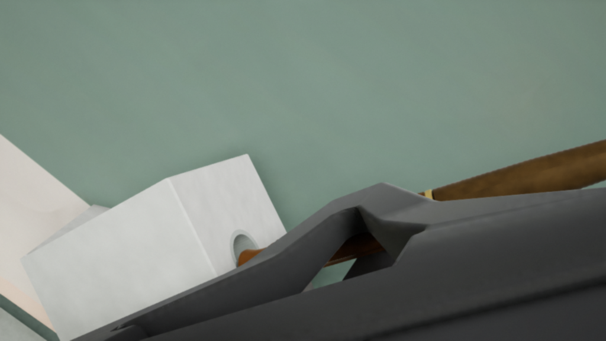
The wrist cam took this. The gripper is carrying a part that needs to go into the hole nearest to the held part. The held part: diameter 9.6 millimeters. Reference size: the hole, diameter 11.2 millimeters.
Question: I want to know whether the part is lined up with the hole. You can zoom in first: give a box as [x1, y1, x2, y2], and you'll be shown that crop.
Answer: [200, 131, 410, 341]
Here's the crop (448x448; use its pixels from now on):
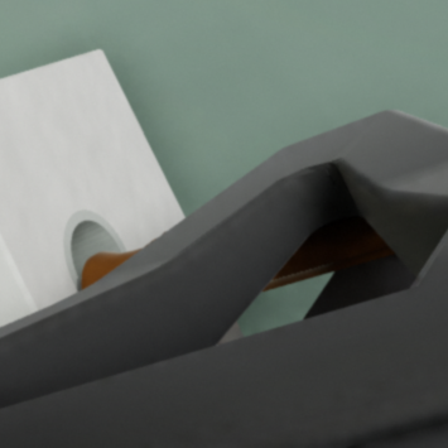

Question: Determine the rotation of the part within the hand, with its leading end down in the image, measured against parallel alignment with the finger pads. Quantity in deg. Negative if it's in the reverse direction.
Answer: 0

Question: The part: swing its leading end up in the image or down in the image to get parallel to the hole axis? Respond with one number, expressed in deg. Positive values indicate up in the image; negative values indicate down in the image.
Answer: -5

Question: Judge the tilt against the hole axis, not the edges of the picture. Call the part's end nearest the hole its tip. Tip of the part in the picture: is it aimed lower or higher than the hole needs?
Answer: higher

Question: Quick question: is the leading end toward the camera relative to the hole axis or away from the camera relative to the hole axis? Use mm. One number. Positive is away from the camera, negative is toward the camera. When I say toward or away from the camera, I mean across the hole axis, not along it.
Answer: -4

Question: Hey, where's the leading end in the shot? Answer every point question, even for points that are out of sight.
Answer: (102, 294)

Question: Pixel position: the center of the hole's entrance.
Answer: (100, 263)

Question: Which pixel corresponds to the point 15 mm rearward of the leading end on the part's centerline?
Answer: (213, 260)

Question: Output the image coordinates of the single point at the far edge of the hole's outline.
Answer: (122, 255)

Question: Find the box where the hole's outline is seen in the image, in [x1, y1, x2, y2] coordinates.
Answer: [70, 220, 128, 308]

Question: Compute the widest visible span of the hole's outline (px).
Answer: 93

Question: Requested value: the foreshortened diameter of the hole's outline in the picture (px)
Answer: 49

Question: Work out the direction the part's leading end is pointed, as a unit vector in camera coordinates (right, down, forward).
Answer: [-0.87, 0.33, 0.37]

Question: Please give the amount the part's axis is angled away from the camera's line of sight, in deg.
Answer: 58

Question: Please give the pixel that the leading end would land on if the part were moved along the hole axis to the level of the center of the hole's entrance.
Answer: (93, 298)

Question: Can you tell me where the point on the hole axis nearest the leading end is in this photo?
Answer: (109, 259)
